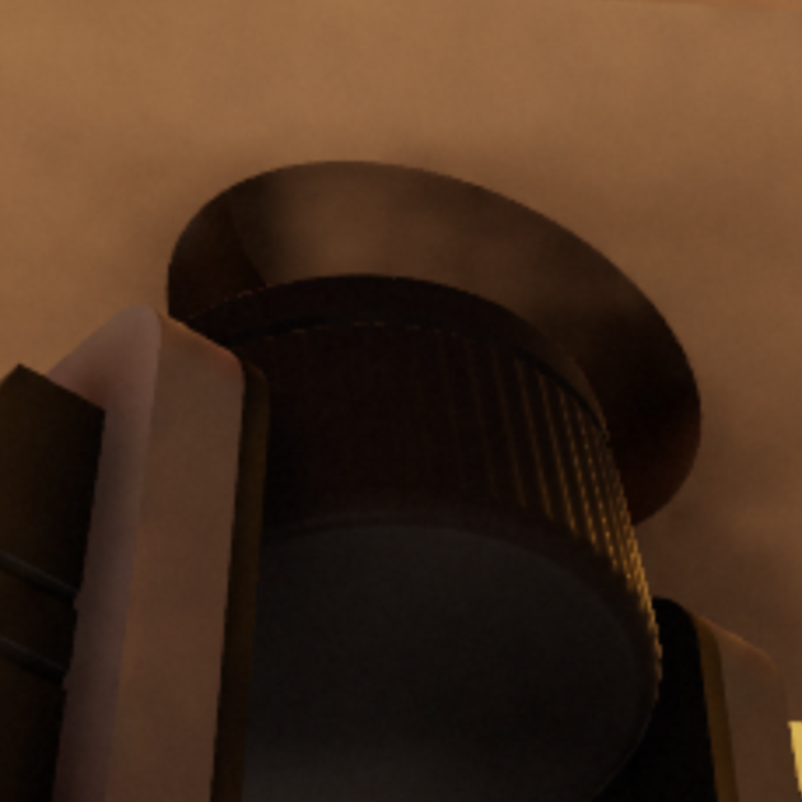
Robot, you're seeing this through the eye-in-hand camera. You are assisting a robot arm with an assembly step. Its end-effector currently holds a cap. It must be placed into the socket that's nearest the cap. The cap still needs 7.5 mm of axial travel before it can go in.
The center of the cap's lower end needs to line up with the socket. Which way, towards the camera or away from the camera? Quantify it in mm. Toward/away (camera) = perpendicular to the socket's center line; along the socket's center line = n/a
2.4 mm towards
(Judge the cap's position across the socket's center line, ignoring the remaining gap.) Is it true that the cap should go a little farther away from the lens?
No
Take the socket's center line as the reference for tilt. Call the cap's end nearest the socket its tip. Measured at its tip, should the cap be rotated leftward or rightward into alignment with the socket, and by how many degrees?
Rightward, 21°
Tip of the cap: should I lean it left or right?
Right.
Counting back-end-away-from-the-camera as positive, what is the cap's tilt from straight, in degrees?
-14 degrees
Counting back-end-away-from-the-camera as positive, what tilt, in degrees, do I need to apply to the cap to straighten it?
14 degrees
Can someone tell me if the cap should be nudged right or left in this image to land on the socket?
It should be nudged right.
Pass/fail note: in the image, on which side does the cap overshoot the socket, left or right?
Left
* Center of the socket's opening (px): (424, 368)
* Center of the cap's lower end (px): (341, 475)
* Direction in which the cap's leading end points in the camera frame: [-0.05, -0.57, 0.82]
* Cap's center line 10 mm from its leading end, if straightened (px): (281, 615)
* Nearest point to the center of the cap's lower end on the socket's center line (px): (384, 466)
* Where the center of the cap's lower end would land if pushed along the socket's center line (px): (382, 378)
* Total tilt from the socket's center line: 25 degrees
